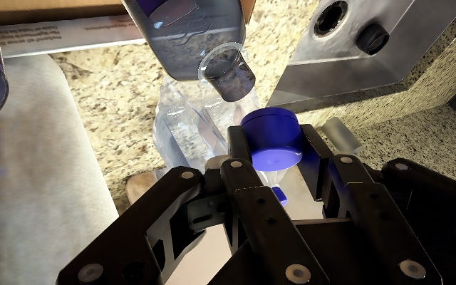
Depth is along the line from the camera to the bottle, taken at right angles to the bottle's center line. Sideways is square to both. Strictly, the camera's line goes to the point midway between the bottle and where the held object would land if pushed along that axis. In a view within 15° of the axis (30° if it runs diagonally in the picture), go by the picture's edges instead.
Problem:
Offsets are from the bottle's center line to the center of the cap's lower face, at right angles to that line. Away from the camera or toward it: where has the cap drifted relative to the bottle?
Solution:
Toward it
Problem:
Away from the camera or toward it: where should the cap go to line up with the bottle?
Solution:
Away from it
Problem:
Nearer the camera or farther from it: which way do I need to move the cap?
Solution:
Farther from it.
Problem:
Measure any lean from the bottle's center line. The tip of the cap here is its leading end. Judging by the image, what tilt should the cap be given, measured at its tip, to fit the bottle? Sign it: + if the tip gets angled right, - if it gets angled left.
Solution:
-26°
